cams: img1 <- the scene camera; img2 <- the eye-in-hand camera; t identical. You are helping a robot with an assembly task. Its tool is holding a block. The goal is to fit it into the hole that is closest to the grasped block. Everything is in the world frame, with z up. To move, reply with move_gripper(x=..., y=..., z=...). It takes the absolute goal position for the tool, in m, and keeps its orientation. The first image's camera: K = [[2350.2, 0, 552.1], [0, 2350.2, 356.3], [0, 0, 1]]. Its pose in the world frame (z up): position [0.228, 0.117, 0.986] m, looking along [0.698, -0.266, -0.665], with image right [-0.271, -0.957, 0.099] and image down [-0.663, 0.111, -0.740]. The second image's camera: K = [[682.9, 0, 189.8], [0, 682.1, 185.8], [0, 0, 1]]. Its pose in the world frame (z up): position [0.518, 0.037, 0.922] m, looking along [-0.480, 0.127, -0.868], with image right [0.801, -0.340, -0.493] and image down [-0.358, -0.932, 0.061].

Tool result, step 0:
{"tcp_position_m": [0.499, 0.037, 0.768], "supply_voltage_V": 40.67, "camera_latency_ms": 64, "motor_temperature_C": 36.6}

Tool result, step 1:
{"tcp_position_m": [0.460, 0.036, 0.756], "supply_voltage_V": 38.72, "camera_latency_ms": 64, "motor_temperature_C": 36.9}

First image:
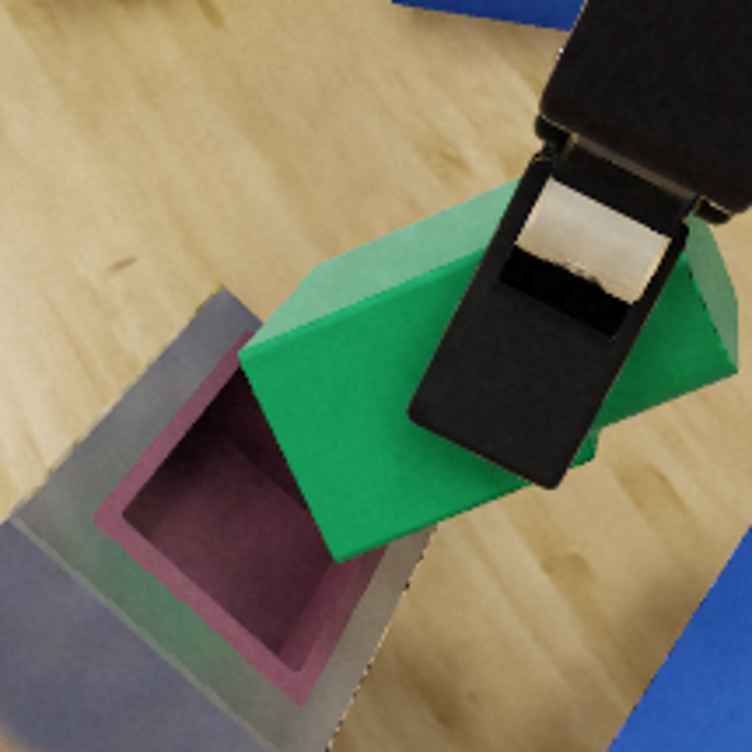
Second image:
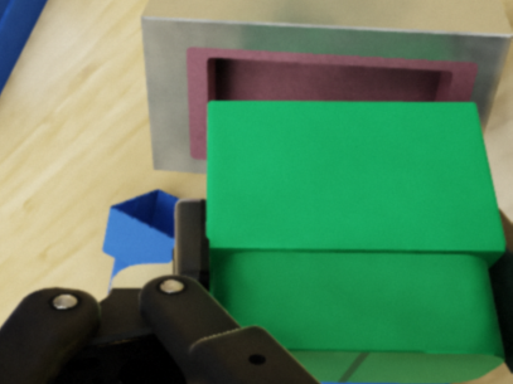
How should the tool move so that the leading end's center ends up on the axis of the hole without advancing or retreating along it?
move_gripper(x=0.456, y=0.034, z=0.755)
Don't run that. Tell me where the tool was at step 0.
[0.499, 0.037, 0.768]
